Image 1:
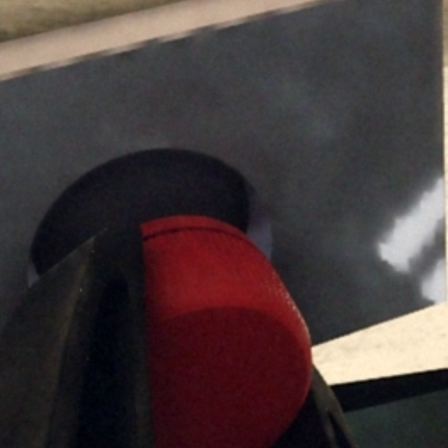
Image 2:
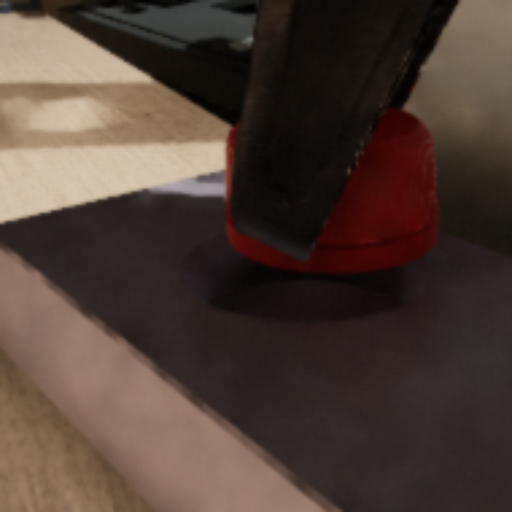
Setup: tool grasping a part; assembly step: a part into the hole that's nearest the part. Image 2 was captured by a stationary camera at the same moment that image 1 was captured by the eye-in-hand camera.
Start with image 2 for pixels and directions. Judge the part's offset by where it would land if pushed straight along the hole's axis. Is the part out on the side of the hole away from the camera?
Yes

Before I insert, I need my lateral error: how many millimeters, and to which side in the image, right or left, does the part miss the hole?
4 mm, right
